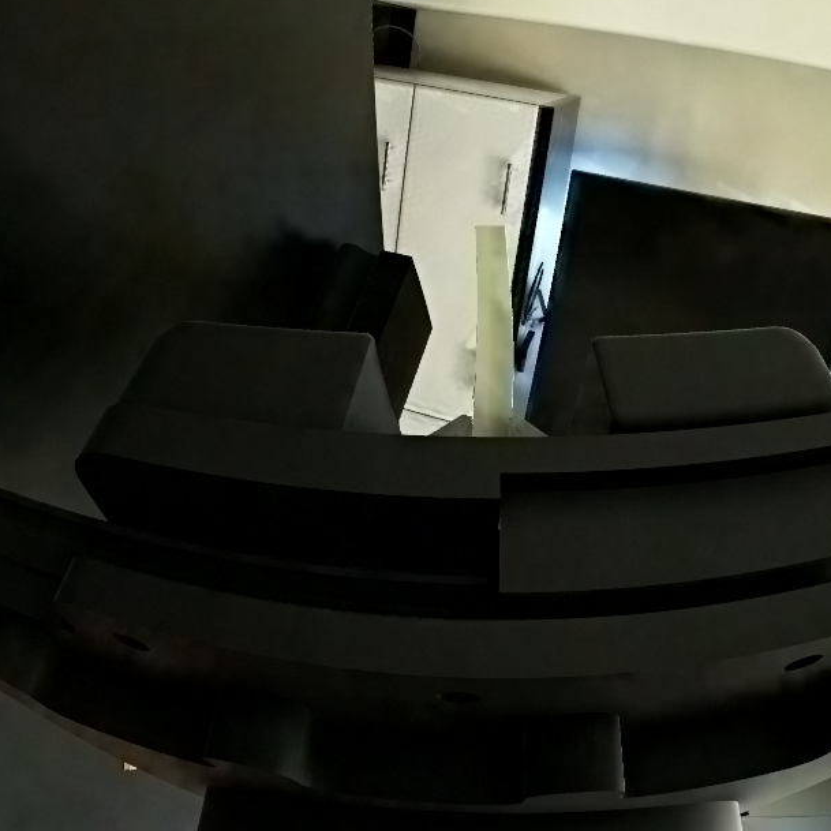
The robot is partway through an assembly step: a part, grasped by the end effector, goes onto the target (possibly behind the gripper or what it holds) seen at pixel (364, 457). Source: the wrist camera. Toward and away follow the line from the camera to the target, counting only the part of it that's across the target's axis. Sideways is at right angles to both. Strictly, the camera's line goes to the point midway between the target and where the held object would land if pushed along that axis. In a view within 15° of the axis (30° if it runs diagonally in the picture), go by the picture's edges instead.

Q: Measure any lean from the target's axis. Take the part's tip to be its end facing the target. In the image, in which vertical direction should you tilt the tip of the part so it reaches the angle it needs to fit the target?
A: Up
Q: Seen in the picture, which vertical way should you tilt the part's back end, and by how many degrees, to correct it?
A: Down, 13°
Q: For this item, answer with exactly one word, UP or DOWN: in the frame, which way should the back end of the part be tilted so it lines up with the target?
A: DOWN
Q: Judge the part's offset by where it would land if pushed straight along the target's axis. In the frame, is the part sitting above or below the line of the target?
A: Above
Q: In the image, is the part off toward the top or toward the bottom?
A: Top
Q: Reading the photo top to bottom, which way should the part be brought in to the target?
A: Toward the bottom
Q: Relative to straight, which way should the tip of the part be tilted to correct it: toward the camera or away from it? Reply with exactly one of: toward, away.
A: away
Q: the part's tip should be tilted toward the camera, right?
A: no
